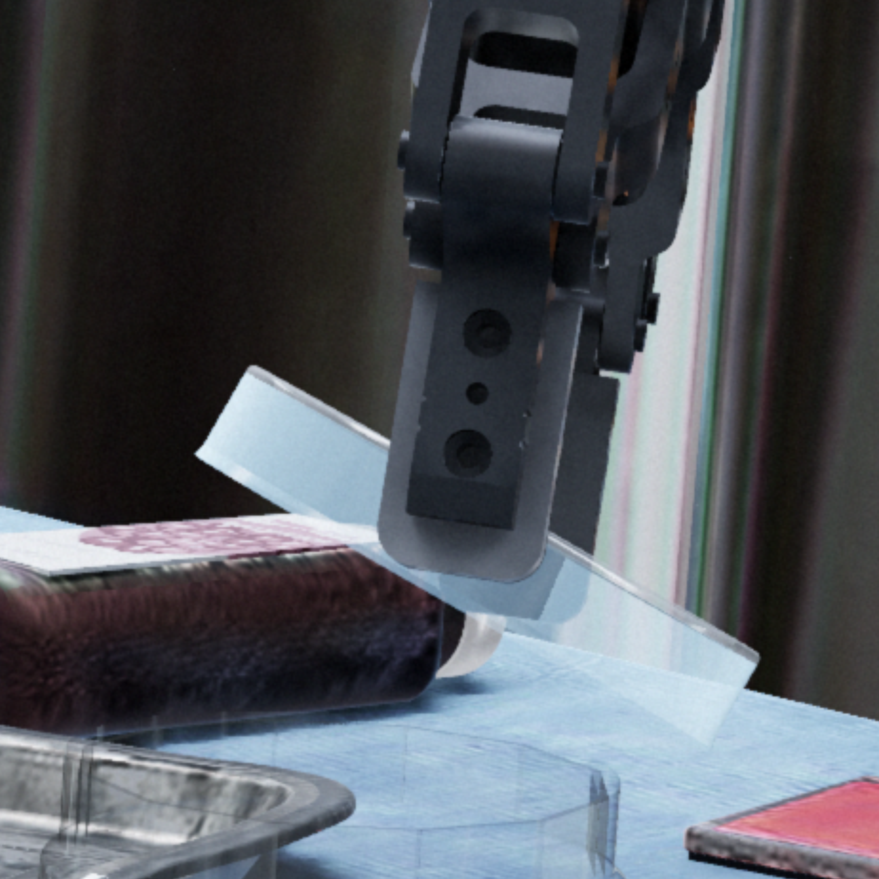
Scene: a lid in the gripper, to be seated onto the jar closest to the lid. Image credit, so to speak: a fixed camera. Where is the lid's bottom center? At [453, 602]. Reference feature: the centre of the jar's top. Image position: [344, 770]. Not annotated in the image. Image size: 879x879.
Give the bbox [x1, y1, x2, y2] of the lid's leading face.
[196, 454, 711, 749]
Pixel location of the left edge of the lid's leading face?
[195, 454]
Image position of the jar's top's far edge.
[350, 721]
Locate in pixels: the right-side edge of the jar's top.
[613, 786]
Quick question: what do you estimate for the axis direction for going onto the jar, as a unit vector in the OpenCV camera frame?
[-0.07, 0.99, 0.13]
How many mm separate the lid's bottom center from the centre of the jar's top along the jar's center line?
25.3 mm
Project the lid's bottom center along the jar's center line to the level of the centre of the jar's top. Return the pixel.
[442, 778]
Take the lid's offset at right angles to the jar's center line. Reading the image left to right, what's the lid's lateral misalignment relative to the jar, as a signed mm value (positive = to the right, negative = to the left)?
+13.8 mm
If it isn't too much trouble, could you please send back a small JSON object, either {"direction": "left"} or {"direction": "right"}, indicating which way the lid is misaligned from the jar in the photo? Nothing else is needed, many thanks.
{"direction": "right"}
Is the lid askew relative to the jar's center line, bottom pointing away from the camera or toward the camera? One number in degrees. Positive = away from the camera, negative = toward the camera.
-8
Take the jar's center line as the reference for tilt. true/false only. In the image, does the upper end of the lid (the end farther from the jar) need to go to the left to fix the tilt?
true
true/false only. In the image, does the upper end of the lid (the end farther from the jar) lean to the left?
false
